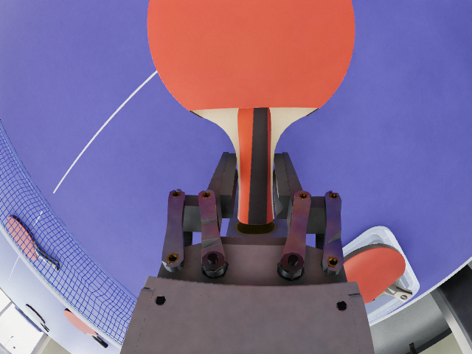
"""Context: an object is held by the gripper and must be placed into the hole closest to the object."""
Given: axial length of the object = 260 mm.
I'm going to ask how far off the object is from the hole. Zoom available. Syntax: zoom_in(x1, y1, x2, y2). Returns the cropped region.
zoom_in(150, 100, 330, 280)
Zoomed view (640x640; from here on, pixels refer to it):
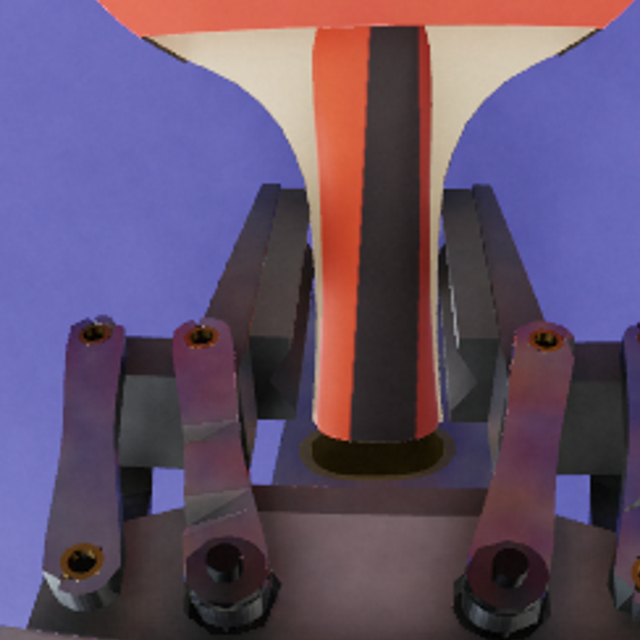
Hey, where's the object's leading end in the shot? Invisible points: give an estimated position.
(377, 416)
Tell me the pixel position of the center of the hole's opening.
(377, 448)
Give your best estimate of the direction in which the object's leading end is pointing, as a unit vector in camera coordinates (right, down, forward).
[0.05, 0.89, 0.46]
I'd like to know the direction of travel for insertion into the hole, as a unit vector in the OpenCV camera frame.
[0.06, 0.93, 0.37]
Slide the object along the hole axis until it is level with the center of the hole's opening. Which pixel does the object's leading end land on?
(378, 448)
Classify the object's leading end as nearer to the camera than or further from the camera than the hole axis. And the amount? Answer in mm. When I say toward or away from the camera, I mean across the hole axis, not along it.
0 mm
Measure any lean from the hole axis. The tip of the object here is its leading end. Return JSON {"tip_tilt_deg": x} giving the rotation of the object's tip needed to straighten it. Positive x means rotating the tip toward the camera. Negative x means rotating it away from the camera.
{"tip_tilt_deg": 6}
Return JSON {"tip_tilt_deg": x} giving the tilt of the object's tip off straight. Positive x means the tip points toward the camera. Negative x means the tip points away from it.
{"tip_tilt_deg": -6}
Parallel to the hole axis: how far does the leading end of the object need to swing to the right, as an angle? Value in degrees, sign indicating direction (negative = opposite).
1
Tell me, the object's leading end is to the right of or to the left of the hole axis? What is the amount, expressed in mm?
0 mm
